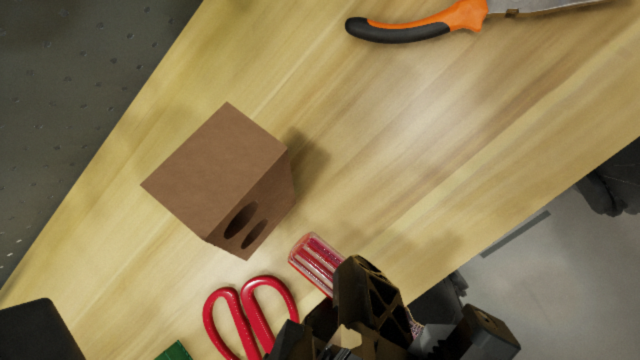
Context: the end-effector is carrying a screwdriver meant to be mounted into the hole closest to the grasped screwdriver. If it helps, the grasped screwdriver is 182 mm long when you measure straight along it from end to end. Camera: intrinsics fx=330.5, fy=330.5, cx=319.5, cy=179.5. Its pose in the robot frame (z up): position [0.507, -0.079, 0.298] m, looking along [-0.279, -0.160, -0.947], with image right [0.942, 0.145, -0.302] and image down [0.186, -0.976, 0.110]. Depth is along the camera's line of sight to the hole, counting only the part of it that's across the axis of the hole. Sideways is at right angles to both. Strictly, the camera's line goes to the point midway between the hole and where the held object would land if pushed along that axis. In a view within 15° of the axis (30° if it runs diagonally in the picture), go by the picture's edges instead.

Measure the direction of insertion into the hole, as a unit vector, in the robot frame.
[-0.90, 0.44, 0.00]
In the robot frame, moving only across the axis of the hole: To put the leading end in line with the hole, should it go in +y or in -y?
-y
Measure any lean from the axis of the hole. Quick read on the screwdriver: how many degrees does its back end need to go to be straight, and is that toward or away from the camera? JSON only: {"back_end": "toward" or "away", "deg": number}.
{"back_end": "away", "deg": 7}
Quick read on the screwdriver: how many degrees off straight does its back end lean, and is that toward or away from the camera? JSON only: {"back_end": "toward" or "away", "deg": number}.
{"back_end": "toward", "deg": 7}
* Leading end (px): (298,244)
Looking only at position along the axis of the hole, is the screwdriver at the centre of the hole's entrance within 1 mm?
No
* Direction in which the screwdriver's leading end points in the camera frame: [-0.77, -0.56, 0.30]
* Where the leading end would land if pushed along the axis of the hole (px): (254,208)
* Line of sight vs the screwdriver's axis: 76 degrees
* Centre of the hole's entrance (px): (241,219)
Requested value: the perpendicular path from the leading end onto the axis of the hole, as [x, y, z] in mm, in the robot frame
[-2.6, -5.4, 7.6]
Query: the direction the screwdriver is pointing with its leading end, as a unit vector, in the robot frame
[-0.91, 0.39, -0.11]
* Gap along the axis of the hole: 32.3 mm
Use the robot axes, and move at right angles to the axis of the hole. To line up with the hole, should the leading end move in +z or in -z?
+z
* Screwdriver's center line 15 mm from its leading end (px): (319,262)
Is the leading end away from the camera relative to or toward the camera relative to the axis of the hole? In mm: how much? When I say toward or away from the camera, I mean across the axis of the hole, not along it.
Away, 3.9 mm
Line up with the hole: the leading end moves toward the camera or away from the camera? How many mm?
Toward, 3.9 mm
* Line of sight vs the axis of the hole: 74 degrees
